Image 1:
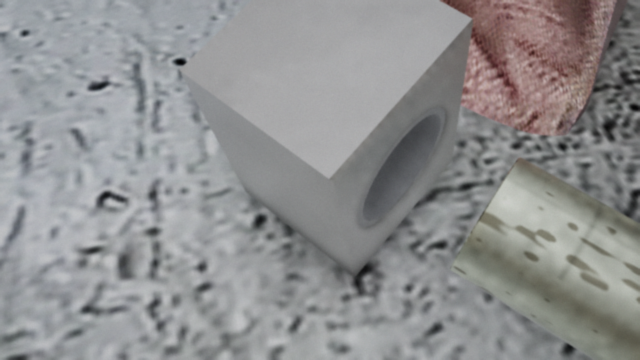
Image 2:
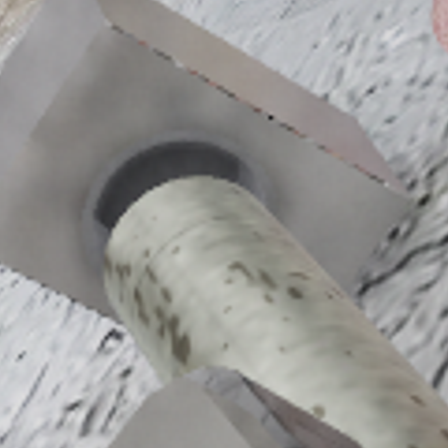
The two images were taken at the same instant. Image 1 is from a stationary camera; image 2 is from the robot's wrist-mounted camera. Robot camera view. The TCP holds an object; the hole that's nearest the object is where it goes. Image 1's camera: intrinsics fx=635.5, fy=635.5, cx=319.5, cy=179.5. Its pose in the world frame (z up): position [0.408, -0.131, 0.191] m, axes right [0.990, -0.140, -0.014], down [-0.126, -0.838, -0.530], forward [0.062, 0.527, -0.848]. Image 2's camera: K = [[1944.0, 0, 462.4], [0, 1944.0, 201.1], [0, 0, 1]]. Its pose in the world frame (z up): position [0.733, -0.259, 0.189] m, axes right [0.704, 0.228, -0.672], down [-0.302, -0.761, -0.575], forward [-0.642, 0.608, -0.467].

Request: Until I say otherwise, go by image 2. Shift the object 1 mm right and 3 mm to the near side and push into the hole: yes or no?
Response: No. That move goes the wrong way. Swing the object's rear end 7.0 deg left, pivoting on its leading end. Shift the object 1 mm right and 3 mm to the far side. Then guide it straight in.
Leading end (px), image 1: (484, 213)
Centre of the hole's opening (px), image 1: (402, 168)
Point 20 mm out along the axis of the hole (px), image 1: (463, 209)
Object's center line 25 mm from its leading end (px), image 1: (573, 266)
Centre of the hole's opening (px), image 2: (181, 222)
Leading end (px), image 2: (192, 261)
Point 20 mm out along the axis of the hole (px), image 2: (198, 262)
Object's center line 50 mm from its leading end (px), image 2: (276, 369)
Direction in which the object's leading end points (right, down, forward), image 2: [-0.40, -0.33, 0.85]
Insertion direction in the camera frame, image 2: [-0.29, -0.38, 0.88]
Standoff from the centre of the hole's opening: 25 mm
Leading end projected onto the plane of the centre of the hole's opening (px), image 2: (171, 210)
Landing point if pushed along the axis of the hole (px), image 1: (405, 160)
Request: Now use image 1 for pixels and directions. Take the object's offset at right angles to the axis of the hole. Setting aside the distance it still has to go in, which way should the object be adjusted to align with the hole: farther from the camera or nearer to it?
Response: Farther
